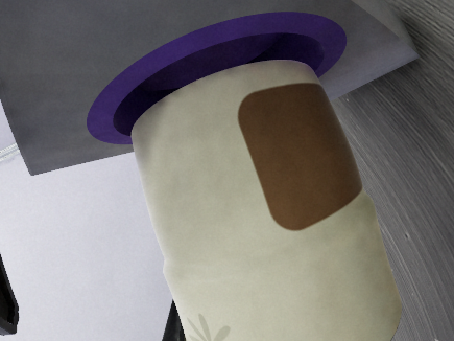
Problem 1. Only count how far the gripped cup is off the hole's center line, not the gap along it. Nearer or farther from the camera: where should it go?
nearer
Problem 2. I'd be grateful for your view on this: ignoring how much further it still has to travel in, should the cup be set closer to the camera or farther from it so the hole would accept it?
closer
